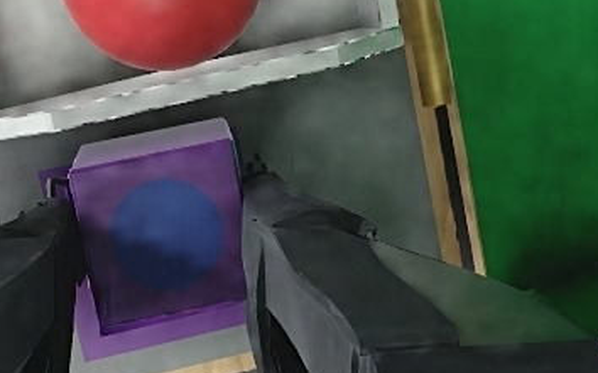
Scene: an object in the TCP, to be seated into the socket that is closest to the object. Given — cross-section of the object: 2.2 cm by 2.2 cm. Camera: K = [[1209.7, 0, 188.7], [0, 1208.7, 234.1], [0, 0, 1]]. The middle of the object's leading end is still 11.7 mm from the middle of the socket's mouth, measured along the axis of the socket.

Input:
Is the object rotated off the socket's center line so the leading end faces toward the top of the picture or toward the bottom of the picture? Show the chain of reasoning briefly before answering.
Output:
Leading end at [166, 202]
20 mm back along its center line: [166, 232]
If it were straight, that would be at [178, 226]
The difference has a component of 5.8 px toward the bottom of the picture
At about 7.4 px/mm, that's 5.8 / 7.4 = 0.8 mm
Its tail end leans asin(0.8 / 20) = 2° that way, so its leading end points toward the top of the picture
So: up

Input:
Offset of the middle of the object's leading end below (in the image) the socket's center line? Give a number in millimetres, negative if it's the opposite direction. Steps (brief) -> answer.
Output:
Leading end at [166, 202], socket at [159, 246]
Gap along the axis ≈ 11.7 mm
Pushed straight in, it lands at [160, 190]
Its miss has a component of 55.2 px toward the top of the picture
Scale that way ≈ 6.19 px/mm
Offset = 55.2 / 6.19 = 8.9 mm
So: -8.9

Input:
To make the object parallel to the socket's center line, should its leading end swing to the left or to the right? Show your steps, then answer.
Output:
Leading end at [166, 202]
20 mm back along its center line: [166, 232]
If it were straight, that would be at [178, 226]
The difference has a component of 11.9 px to the left
At about 7.5 px/mm, that's 11.9 / 7.5 = 1.6 mm
Its tail end leans asin(1.6 / 20) = 5° that way, so its leading end points to the right
So: left

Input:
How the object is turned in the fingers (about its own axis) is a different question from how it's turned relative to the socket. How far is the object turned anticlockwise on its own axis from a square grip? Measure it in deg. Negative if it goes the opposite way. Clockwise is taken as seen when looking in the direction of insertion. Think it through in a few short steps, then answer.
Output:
Across its leading end, its midline runs from [94, 216] to [238, 188]
Square in the fingers, that would run from [92, 204] to [240, 200]
So it's rolled about 10° anticlockwise
So: 10
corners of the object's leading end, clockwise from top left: [78, 145], [225, 115], [252, 258], [109, 286]
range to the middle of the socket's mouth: 19.3 cm
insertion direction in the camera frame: [-0.10, -0.18, 0.98]
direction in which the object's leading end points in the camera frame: [-0.02, -0.22, 0.97]
